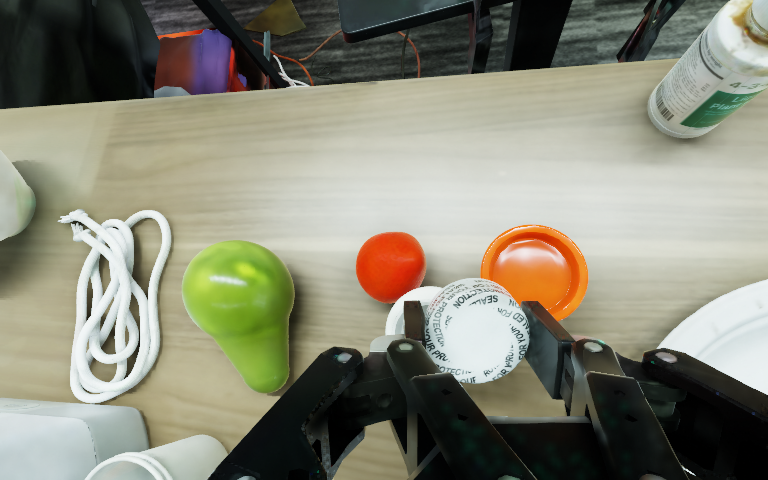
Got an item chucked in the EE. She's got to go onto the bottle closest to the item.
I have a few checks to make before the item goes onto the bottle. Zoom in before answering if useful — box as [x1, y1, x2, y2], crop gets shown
[340, 220, 590, 470]
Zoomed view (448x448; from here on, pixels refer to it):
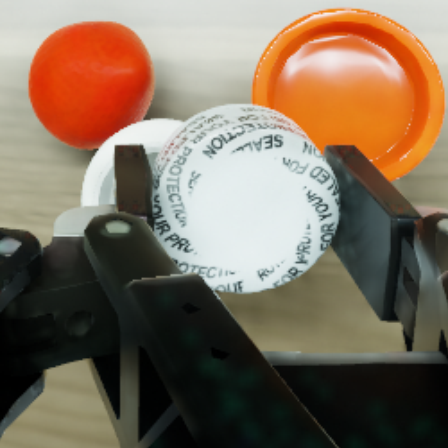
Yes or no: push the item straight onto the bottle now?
No. Tilt the item's tail end 8.4° to the left and 25.9° toward the top of the picture, pivoting on its leading end. Shift the item 19.9 mm to the left and 6.9 mm toward the bottom of the picture. Then push it straight on.
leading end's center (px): [235, 178]
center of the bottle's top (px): [154, 205]
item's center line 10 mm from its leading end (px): [243, 199]
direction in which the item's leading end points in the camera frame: [0.04, -0.27, 0.96]
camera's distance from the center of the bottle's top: 18.3 cm
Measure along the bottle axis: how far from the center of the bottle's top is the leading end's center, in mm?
Unclear when looking along the axis: probably 0 to 13 mm. A side view would settle it.
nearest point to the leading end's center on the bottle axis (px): [150, 207]
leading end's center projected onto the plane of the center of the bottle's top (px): [234, 177]
